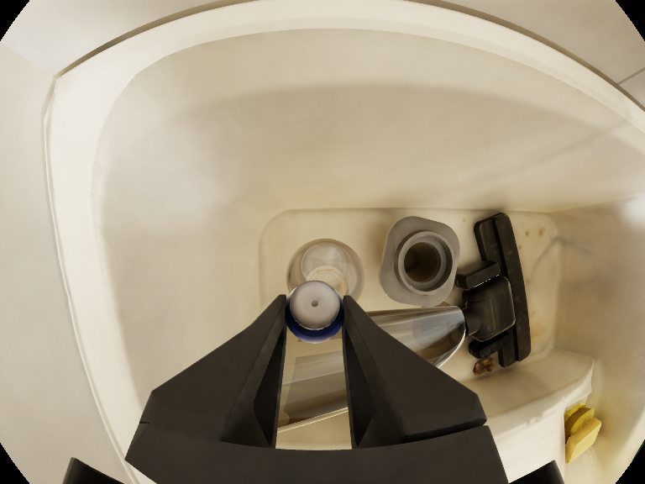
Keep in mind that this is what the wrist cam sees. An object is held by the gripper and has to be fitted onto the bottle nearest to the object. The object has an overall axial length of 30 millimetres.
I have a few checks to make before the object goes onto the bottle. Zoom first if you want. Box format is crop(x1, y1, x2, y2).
crop(240, 240, 400, 400)
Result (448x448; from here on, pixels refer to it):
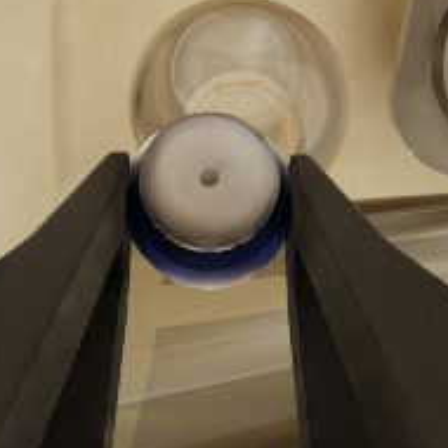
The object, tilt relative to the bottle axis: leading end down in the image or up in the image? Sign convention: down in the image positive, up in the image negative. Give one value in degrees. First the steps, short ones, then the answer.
Leading end at (208, 211)
30 mm back along its center line: (209, 177)
If it were straight, that would be at (201, 270)
The difference has a component of 88.1 px up in the image
At about 7.39 px/mm, that's 88.1 / 7.39 = 11.9 mm
Its rear end leans asin(11.9 / 30) = 23° that way, so its leading end points down in the image
Answer: 23
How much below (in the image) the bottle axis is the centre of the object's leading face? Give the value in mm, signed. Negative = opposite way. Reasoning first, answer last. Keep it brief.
Leading end at (208, 211), bottle at (241, 139)
Gap along the axis ≈ 15.8 mm
Pushed straight on, it lands at (211, 190)
Its miss has a component of 50.6 px down in the image
Scale that way ≈ 5.18 px/mm
Offset = 50.6 / 5.18 = 9.8 mm
Answer: 9.8
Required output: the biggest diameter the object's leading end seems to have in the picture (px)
157 px
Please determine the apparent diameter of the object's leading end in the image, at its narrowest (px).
152 px
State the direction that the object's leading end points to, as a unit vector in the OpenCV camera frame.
[-0.03, 0.42, 0.91]
